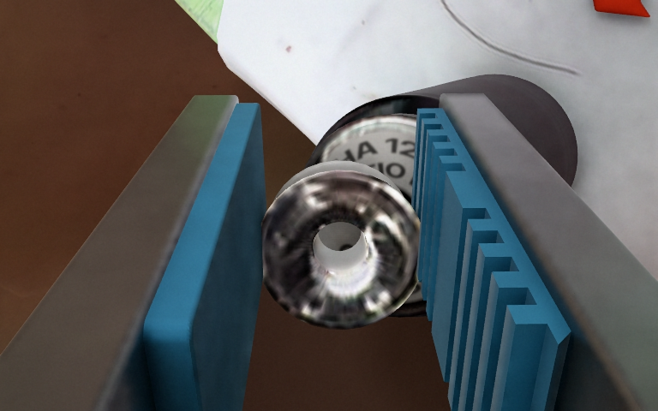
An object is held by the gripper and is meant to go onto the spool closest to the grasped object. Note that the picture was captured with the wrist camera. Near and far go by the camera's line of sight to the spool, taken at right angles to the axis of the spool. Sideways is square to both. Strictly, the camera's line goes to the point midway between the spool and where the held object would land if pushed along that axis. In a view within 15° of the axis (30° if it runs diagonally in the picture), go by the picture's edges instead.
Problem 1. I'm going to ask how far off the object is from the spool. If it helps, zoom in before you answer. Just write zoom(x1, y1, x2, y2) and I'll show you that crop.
zoom(180, 0, 570, 390)
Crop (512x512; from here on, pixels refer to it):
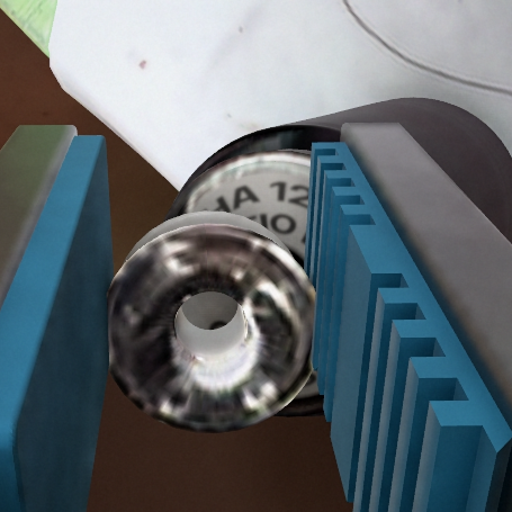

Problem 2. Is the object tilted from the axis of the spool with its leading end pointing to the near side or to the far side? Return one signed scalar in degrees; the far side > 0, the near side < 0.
16.3

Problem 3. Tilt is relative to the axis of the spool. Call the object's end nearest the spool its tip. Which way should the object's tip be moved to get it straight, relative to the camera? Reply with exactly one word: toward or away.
toward

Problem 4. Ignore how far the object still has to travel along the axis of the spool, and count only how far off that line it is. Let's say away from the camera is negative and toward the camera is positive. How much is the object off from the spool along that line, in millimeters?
-4 mm

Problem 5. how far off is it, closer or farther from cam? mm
farther, 4 mm

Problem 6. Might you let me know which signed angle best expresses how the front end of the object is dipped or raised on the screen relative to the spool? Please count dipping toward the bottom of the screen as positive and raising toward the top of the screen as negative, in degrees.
-16.5°

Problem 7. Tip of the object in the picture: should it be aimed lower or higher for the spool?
lower
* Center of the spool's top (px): [272, 287]
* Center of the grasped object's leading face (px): [209, 302]
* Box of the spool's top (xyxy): [150, 151, 411, 417]
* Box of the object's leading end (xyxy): [114, 209, 304, 390]
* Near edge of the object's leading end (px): [287, 247]
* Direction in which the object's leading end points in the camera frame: [0.00, -0.27, 0.96]
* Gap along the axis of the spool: 8 mm
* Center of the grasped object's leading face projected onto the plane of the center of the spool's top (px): [233, 289]
